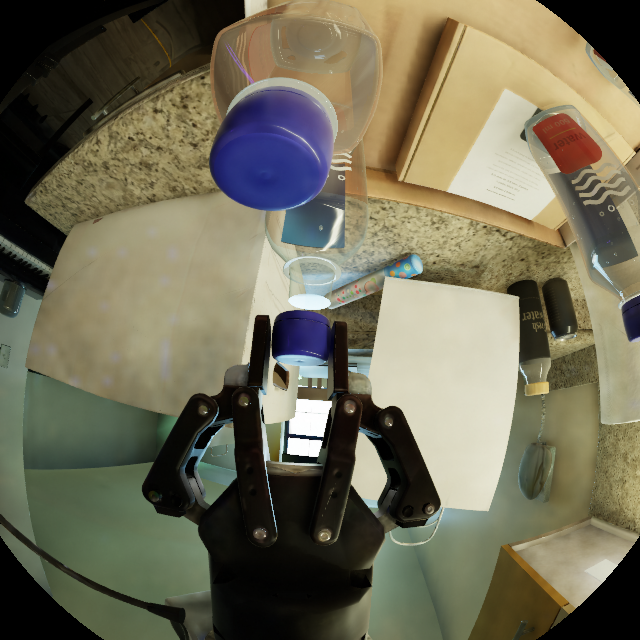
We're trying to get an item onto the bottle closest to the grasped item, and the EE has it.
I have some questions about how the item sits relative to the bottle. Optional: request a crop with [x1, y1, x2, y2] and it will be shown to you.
[250, 250, 360, 360]
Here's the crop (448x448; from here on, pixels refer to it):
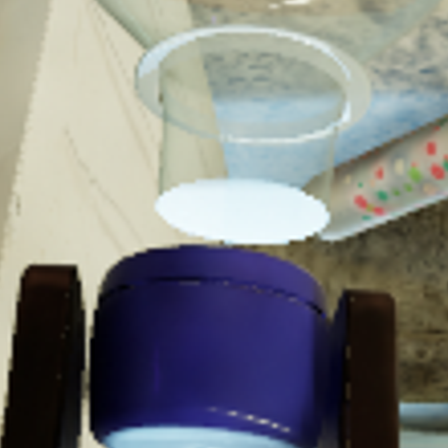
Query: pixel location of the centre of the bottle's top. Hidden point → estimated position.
(242, 214)
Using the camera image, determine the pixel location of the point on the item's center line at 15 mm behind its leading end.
(206, 397)
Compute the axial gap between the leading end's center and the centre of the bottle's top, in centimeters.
0.97
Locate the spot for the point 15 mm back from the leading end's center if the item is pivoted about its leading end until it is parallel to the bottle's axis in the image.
(205, 399)
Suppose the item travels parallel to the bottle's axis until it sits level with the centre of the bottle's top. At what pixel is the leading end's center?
(220, 221)
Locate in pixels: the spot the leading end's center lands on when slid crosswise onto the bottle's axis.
(237, 283)
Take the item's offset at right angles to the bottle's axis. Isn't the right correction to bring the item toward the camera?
Yes
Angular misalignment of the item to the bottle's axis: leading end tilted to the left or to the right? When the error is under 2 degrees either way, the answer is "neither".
neither
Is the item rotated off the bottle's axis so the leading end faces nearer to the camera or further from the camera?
Further
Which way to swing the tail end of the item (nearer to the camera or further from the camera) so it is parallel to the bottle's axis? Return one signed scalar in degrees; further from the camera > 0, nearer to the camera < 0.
4
